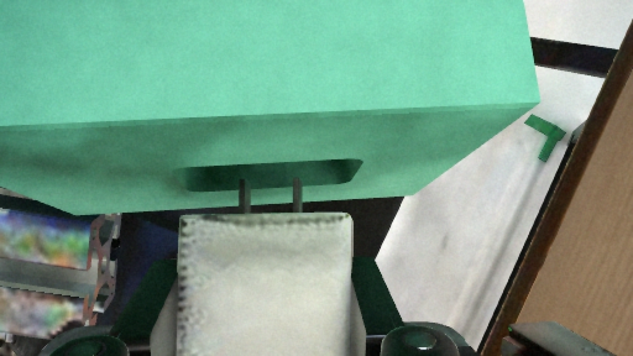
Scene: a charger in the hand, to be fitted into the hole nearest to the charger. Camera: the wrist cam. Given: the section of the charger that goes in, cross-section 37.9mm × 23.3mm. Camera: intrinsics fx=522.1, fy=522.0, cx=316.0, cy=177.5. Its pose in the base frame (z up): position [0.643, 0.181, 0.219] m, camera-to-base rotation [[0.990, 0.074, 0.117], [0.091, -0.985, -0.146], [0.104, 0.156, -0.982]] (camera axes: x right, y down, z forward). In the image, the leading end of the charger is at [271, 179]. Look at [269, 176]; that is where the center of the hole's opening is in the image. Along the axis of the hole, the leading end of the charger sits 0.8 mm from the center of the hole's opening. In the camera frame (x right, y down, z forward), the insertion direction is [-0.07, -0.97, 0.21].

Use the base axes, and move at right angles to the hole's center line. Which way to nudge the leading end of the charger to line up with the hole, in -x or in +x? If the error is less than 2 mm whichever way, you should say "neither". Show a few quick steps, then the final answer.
Move right ≈ -0.4 mm, along [0.99, 0.13, 0.01]
Move away from the camera ≈ 0.4 mm, along [0.06, -0.36, -0.93]
x: -0.4 × 0.99 + 0.4 × 0.06 = -0.4 mm
Answer: neither
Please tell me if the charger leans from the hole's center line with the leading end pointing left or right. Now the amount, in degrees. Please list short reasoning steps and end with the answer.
Leading end at [271, 179]
30 mm back along its center line: [269, 310]
If it were straight, that would be at [278, 310]
The difference has a component of 8.9 px left
At about 4.46 px/mm, that's 8.9 / 4.46 = 2.0 mm
Its back end leans asin(2.0 / 30) = 4° that way, so its leading end points right
Answer: Right, 4 degrees
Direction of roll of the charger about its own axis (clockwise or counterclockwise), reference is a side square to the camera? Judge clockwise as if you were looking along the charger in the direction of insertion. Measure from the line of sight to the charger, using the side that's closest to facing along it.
Counterclockwise
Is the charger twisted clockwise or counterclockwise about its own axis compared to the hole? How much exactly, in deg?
Counterclockwise, 11 degrees
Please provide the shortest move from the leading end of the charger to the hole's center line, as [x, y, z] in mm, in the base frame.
[-0.4, -0.2, -0.3]
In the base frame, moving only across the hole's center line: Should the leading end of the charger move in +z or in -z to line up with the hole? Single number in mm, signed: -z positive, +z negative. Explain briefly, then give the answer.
Move right ≈ -0.4 mm, along [0.99, 0.13, 0.01]
Move away from the camera ≈ 0.4 mm, along [0.06, -0.36, -0.93]
z: -0.4 × 0.01 + 0.4 × -0.93 = -0.4 mm
Answer: 0.4
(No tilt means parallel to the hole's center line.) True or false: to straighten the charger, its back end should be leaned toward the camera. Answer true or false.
true
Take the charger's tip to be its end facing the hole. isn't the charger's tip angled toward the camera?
yes
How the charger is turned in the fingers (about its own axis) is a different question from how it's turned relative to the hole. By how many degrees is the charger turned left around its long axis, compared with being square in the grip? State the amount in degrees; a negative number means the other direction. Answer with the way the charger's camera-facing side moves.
11
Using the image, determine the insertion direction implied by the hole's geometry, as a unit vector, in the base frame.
[-0.12, 0.92, -0.37]
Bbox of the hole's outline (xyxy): [167, 157, 366, 192]
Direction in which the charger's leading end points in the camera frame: [0.00, -0.99, 0.17]
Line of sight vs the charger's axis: 80 degrees
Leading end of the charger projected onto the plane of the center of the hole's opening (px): [271, 176]
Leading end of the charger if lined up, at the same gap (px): [269, 180]
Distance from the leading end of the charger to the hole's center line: 0.5 mm
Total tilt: 5 degrees
